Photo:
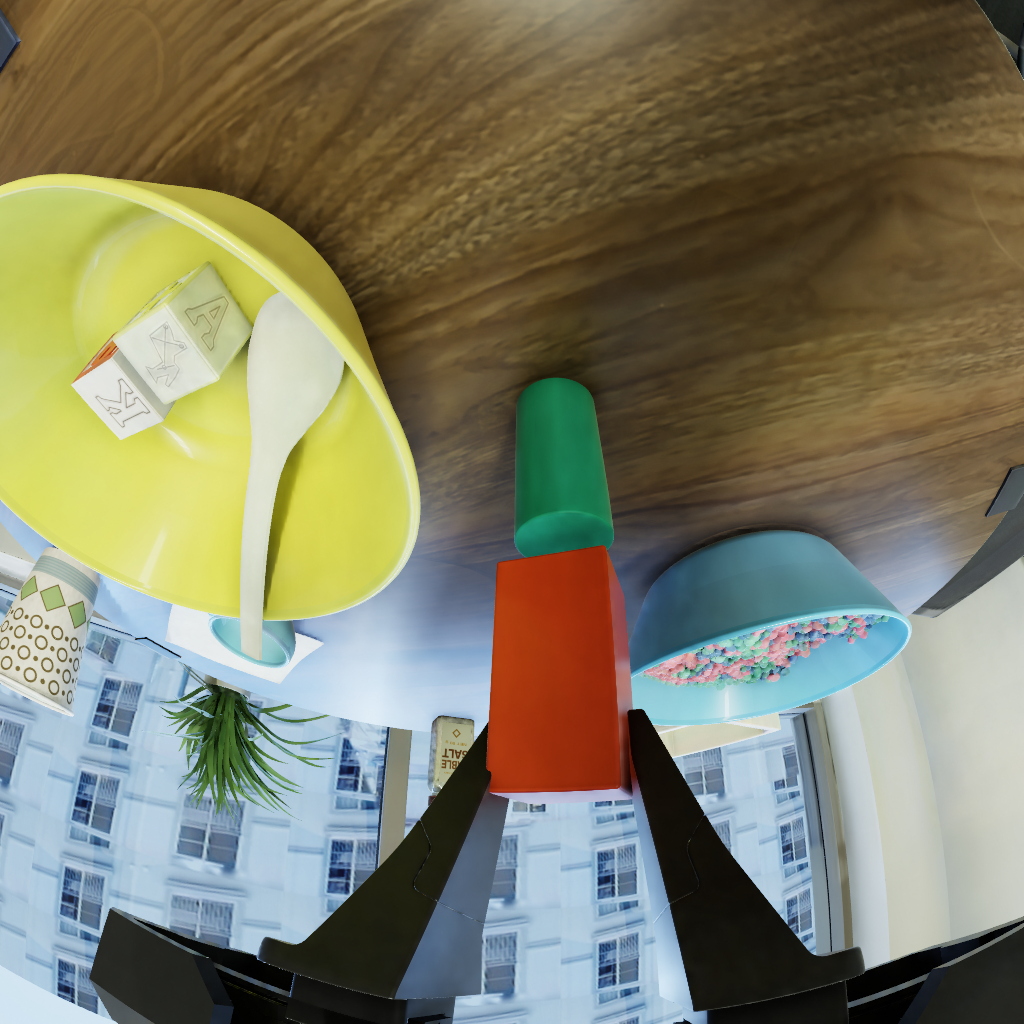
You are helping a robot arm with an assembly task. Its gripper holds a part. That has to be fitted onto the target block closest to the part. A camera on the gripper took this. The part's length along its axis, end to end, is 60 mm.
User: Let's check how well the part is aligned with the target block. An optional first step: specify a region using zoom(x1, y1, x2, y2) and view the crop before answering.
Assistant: zoom(320, 420, 820, 920)
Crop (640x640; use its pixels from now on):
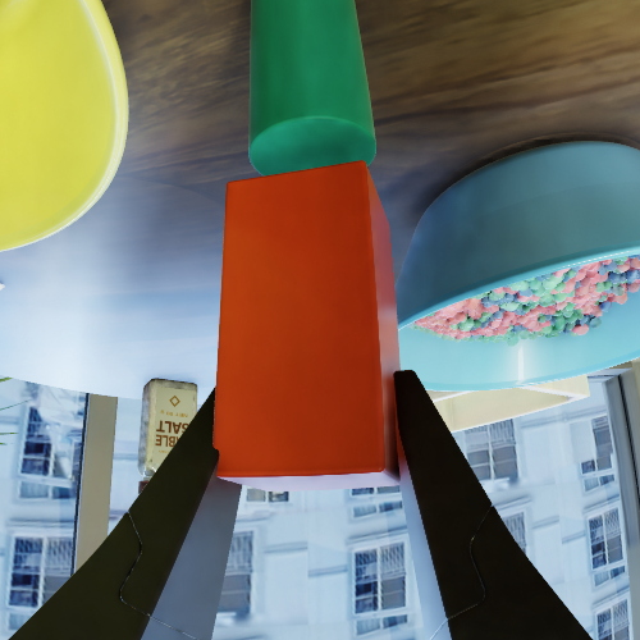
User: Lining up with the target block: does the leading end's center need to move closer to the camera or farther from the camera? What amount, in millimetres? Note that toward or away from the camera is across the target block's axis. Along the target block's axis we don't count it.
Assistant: 3 mm closer
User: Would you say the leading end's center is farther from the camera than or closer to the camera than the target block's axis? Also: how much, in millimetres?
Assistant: 3 mm farther
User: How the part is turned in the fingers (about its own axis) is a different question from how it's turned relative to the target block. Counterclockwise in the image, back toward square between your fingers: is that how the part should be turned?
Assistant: No
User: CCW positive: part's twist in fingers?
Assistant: +10°
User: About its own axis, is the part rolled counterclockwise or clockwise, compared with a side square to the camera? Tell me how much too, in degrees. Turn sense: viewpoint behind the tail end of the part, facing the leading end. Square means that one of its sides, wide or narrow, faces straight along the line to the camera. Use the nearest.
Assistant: 14° counterclockwise
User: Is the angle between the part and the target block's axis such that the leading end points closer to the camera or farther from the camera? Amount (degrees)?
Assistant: 0°
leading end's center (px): (312, 203)
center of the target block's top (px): (312, 156)
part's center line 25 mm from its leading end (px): (315, 311)
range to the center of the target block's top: 14.4 cm
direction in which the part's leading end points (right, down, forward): [0.03, -0.80, 0.60]
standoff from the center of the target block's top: 10 mm
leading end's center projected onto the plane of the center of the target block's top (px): (311, 163)
